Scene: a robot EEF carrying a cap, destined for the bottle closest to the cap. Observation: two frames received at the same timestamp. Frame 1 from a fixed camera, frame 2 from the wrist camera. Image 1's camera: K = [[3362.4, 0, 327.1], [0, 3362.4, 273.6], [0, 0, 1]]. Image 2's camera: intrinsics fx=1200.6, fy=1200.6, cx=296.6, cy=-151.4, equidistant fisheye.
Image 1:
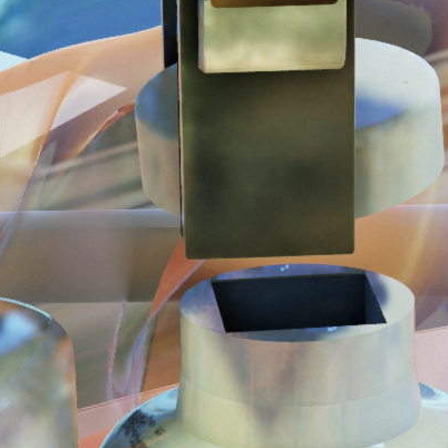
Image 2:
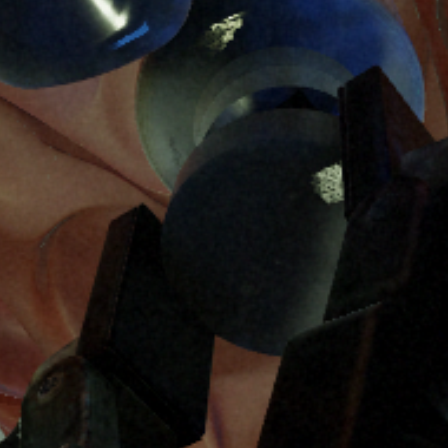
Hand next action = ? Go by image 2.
Tilt the cap's back end 6.3 degrees right, pivoting on its leading end. Then push it straight on.
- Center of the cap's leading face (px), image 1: (293, 168)
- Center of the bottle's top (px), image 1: (297, 301)
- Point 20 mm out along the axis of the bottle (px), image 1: (294, 156)
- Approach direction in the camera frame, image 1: [0.01, 0.95, 0.32]
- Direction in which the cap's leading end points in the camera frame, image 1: [0.08, 0.91, 0.41]
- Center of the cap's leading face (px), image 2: (293, 219)
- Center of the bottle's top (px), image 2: (287, 167)
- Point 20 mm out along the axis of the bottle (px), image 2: (295, 225)
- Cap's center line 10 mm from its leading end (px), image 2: (290, 252)
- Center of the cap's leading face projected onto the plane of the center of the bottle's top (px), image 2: (286, 166)
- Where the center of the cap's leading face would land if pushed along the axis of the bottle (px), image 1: (295, 301)
